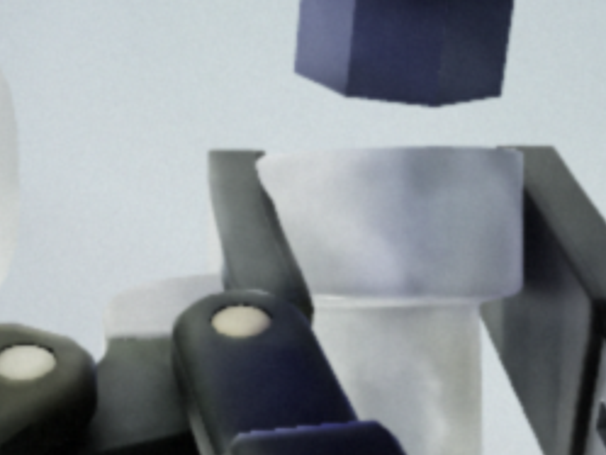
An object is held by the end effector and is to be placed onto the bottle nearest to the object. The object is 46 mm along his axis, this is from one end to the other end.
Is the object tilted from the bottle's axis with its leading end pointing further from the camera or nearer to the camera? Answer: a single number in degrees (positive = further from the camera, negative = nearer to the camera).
23
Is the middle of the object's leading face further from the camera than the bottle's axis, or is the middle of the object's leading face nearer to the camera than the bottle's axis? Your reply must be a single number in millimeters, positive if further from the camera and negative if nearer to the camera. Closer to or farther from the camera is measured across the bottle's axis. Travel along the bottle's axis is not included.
-0.5
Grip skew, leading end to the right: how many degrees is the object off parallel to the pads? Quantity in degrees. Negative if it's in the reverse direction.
0
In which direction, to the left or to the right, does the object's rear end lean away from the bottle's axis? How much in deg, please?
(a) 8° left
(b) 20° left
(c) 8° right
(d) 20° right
c
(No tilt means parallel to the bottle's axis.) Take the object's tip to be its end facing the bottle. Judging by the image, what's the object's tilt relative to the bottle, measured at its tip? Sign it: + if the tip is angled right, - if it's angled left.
-8°
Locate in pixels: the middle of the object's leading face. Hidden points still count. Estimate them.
x=388, y=155
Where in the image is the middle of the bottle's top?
x=400, y=72
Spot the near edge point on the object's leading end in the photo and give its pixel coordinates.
x=380, y=146
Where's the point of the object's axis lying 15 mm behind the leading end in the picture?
x=391, y=294
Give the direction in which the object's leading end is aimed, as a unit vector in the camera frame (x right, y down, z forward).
[-0.02, -1.00, 0.05]
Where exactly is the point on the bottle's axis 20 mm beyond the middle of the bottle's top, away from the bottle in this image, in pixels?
x=380, y=243
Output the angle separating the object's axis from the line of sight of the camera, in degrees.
86°
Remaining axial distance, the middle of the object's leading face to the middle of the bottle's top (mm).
9.4 mm
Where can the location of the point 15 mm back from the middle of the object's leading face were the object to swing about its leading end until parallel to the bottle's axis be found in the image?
x=374, y=280
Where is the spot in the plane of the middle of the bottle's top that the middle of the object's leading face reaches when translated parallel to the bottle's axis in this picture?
x=397, y=73
